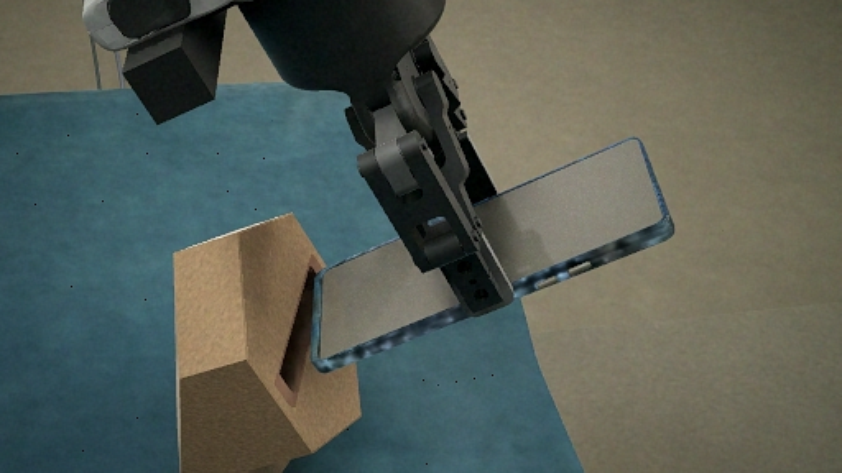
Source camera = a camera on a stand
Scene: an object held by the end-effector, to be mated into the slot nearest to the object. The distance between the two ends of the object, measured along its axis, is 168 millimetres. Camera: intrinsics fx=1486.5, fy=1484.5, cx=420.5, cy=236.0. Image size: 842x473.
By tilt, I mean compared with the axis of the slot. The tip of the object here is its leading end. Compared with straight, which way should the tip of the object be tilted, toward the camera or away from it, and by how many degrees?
Away from the camera, 7°
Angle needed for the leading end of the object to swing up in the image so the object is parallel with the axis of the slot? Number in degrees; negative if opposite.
+6
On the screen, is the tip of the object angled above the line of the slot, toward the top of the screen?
No
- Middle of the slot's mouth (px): (303, 328)
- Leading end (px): (315, 323)
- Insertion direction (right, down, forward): [-0.89, 0.28, 0.35]
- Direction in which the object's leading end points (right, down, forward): [-0.90, 0.38, 0.23]
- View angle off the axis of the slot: 64 degrees
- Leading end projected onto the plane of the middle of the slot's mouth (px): (302, 327)
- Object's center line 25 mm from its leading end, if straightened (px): (363, 309)
